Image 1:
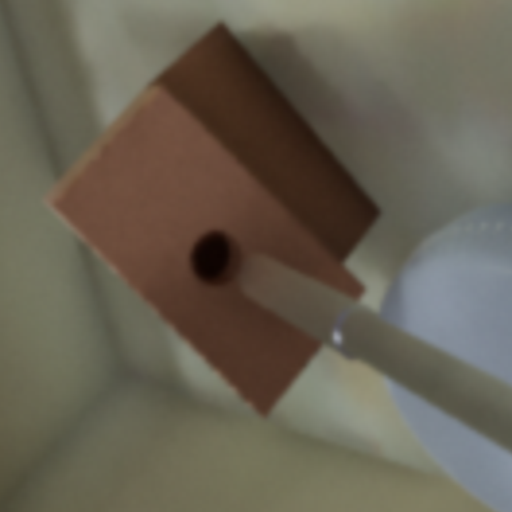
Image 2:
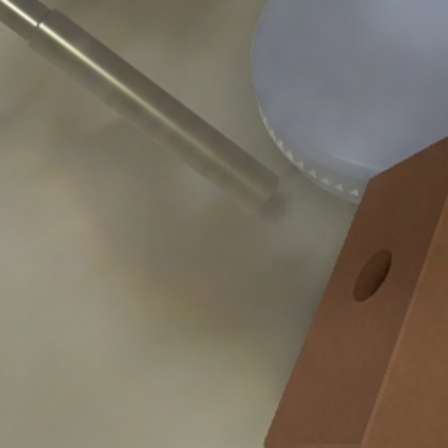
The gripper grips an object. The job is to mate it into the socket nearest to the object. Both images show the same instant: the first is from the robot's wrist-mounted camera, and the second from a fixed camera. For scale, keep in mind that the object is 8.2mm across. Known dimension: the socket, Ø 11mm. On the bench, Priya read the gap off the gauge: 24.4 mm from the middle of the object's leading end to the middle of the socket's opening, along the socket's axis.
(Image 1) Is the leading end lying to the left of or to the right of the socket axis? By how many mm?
3 mm right

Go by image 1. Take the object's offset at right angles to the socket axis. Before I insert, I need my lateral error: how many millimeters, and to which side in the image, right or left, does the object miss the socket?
3 mm, right

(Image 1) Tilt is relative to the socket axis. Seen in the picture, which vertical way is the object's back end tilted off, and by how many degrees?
Down, 4°

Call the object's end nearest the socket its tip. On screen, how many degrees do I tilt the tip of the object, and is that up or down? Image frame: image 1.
4°, down

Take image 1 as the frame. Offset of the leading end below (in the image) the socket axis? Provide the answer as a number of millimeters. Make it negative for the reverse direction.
1

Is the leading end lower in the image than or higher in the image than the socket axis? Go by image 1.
Lower
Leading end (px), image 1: (258, 276)
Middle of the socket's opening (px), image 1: (216, 258)
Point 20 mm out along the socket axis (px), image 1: (238, 267)
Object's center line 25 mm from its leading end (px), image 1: (303, 302)
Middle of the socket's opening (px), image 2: (372, 275)
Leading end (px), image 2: (265, 195)
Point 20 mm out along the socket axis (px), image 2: (281, 220)
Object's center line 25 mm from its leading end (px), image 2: (155, 112)
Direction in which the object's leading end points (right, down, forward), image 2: [0.80, 0.59, 0.10]
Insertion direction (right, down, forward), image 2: [0.85, 0.51, 0.15]
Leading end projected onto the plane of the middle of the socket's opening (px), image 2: (374, 262)
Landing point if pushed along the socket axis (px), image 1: (230, 264)

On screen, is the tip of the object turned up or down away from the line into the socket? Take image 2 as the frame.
down

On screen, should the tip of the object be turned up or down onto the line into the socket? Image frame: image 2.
up

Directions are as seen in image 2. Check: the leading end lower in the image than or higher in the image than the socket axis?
Higher

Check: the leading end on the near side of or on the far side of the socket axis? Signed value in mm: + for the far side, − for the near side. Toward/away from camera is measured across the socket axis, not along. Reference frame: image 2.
2

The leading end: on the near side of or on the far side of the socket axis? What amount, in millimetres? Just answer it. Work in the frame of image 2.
2 mm to the far side
